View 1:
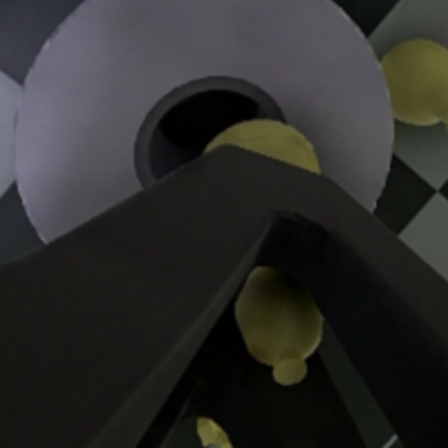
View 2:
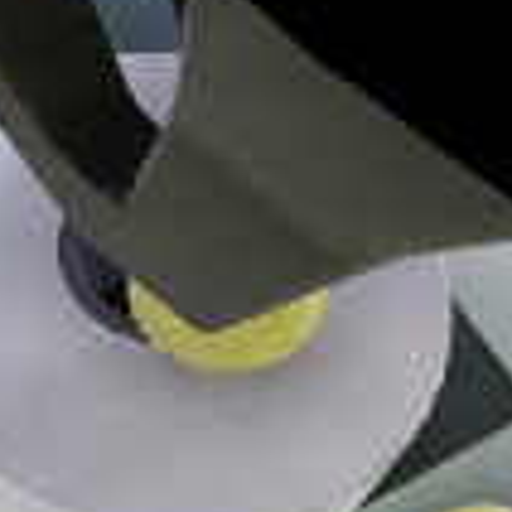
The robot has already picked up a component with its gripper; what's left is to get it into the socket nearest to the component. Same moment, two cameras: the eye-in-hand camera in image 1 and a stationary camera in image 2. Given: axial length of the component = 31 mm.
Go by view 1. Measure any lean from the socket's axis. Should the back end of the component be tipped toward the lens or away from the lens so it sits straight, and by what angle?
Toward the lens, 5°
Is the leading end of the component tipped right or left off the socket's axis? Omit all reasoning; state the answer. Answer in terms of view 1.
Right
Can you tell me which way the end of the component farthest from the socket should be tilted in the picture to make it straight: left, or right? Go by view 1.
Right
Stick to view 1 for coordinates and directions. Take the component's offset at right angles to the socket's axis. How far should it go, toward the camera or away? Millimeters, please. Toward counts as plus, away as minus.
+4.1 mm
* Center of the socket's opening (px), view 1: [213, 149]
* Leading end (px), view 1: [256, 173]
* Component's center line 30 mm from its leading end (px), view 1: [274, 356]
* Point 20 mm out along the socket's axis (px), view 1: [222, 226]
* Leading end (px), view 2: [225, 289]
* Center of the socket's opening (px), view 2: [175, 247]
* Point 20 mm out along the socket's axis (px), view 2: [210, 96]
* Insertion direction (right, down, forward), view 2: [-0.13, 0.63, 0.76]
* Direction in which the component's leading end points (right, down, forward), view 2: [-0.03, 0.59, 0.81]
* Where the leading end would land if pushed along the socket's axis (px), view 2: [222, 297]
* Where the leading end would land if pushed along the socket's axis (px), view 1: [255, 168]
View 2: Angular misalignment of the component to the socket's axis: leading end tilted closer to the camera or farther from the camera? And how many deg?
Farther, 5 degrees
